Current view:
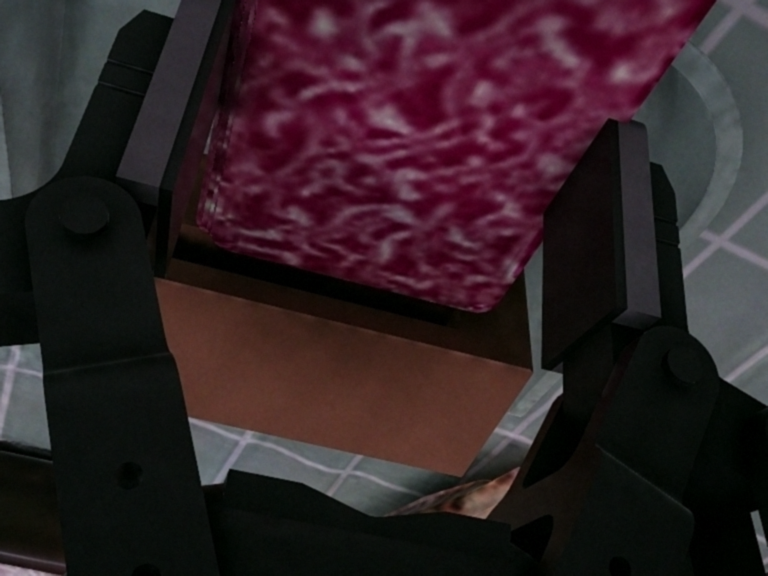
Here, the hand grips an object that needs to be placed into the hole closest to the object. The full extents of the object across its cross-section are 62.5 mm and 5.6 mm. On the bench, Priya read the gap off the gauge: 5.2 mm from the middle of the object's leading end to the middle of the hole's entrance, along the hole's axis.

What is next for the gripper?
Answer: Tilt the object's rear end 6° away from the viewer, pivoting on its leading end. Shift the object 7.9 mm to the left. Then guide it straight in.
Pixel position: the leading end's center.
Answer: (349, 271)
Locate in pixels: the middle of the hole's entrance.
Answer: (308, 273)
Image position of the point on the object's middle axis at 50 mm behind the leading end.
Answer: (433, 73)
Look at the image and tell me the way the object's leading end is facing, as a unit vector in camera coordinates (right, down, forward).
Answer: [-0.29, 0.58, 0.76]
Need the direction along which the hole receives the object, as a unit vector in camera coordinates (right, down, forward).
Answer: [-0.28, 0.67, 0.69]
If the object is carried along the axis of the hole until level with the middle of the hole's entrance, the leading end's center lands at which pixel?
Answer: (343, 288)
